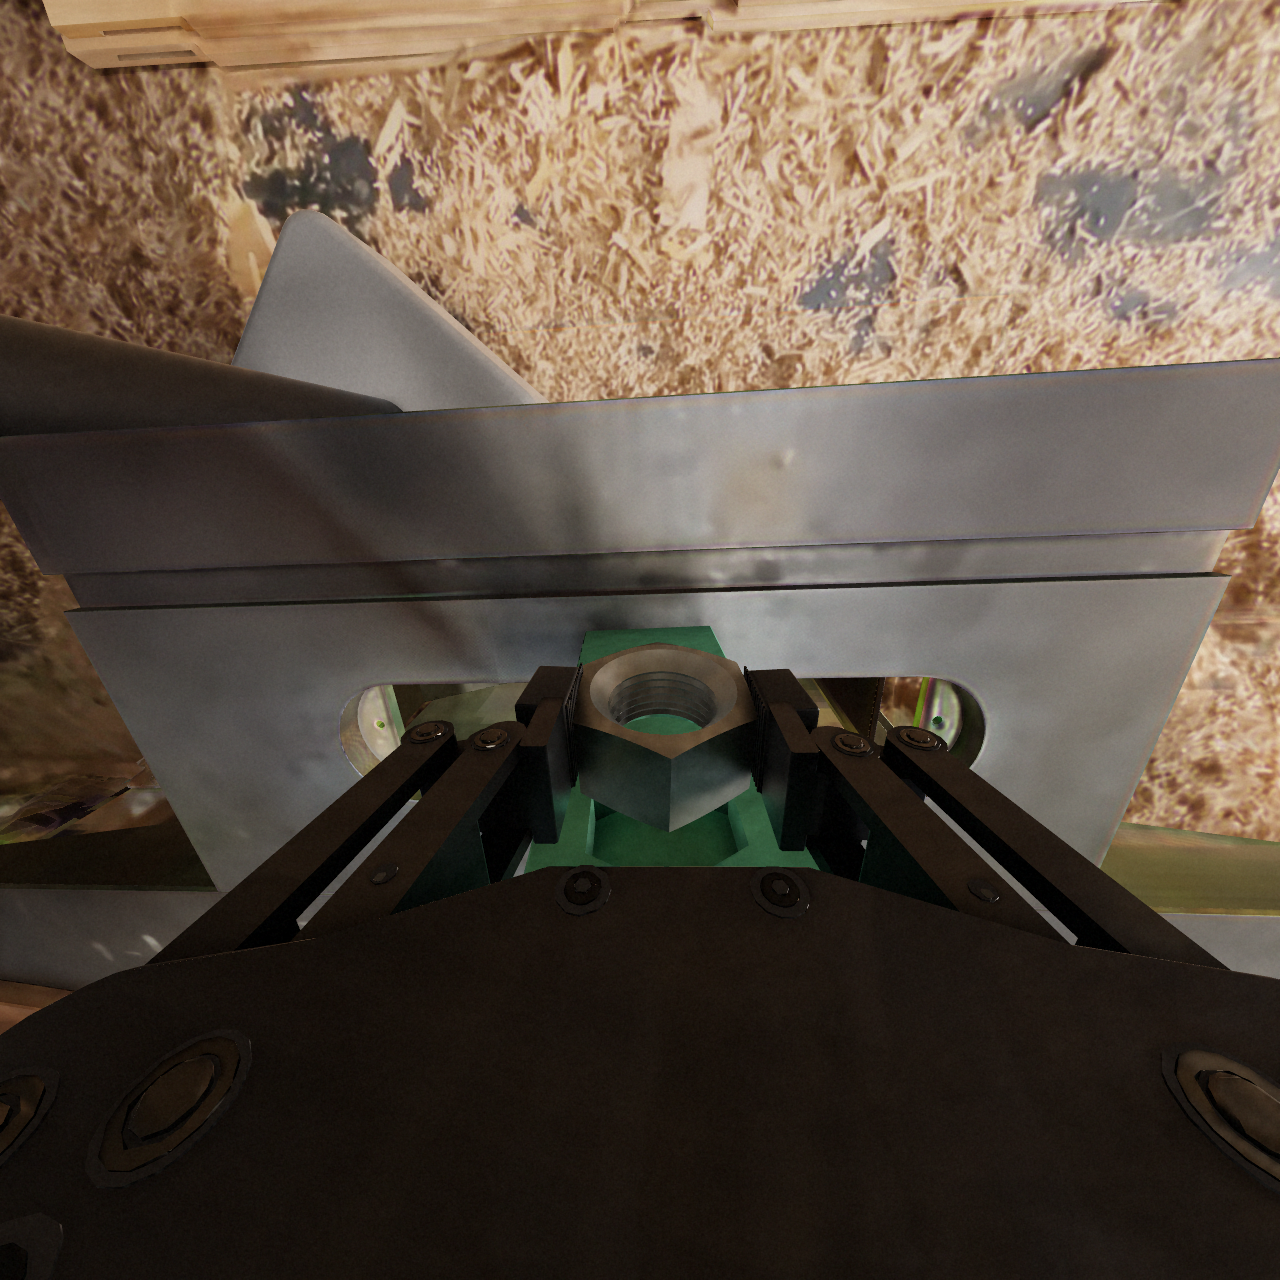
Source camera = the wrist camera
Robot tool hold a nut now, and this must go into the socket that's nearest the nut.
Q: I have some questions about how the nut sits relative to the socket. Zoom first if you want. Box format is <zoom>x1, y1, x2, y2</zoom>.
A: <zoom>370, 640, 850, 1120</zoom>
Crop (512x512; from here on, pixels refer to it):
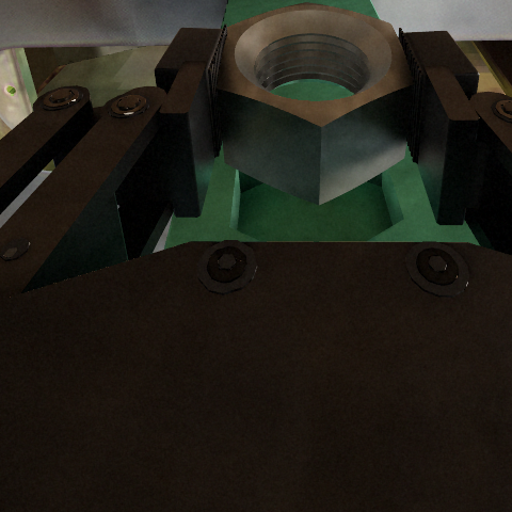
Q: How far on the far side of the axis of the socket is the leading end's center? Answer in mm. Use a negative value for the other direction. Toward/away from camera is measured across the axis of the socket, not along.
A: -8.8
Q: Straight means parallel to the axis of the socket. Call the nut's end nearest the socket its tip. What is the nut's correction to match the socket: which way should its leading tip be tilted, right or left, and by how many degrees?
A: Right, 2 degrees
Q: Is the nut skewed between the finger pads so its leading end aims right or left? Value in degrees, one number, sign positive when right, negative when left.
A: 0
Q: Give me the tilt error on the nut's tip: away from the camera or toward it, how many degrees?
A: Away from the camera, 7°
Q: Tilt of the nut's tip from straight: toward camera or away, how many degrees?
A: Away, 7°
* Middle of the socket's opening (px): (313, 186)
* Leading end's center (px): (311, 126)
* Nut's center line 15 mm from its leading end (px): (312, 66)
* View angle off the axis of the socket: 47 deg
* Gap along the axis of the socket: 23.8 mm
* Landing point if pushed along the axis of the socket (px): (313, 215)
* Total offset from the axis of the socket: 8.8 mm
